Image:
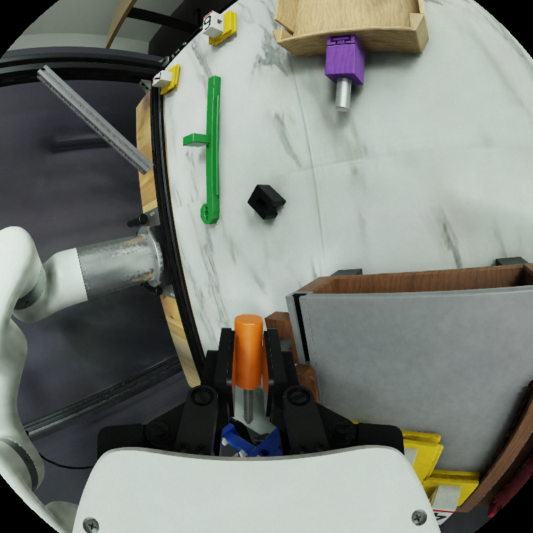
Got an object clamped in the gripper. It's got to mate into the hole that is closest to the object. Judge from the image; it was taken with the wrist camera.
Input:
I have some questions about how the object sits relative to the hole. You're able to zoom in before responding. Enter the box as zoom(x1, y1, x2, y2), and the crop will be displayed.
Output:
zoom(200, 370, 300, 470)
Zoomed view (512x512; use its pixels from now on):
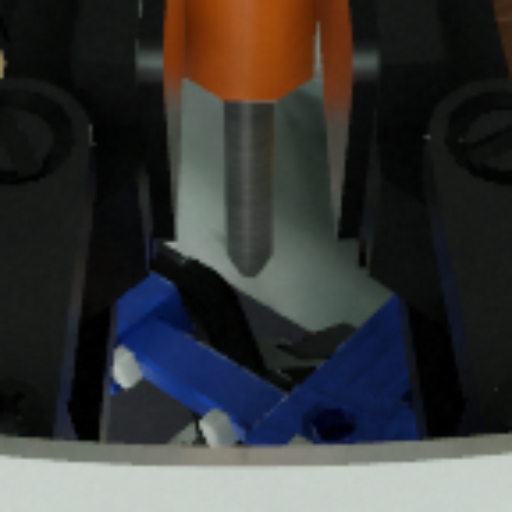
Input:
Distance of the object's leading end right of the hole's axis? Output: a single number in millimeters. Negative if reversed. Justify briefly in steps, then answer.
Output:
Leading end at (249, 271), hole at (332, 420)
Gap along the axis ≈ 34.7 mm
Pushed straight in, it lands at (307, 416)
Its miss has a component of 21.1 px left
Scale that way ≈ 6.78 px/mm
Offset = 21.1 / 6.78 = 3.1 mm
Answer: -3.1
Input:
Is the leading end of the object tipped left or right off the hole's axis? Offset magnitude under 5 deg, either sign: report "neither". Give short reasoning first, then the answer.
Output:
Leading end at (249, 271)
30 mm back along its center line: (248, 102)
If it were straight, that would be at (189, 106)
The difference has a component of 57.2 px right
At about 8.34 px/mm, that's 57.2 / 8.34 = 6.9 mm
Its rear end leans asin(6.9 / 30) = 13° that way, so its leading end points left
Answer: Left
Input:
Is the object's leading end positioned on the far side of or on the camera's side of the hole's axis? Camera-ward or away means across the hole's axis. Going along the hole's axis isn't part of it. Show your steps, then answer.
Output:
Leading end at (249, 271), hole at (332, 420)
Gap along the axis ≈ 34.7 mm
Pushed straight in, it lands at (307, 416)
Its miss has a component of 11.7 px away from the camera
Scale that way ≈ 4.92 px/mm
Offset = 11.7 / 4.92 = 2.4 mm
Answer: Far side
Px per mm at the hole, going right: 6.8
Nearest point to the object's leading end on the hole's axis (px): (276, 275)
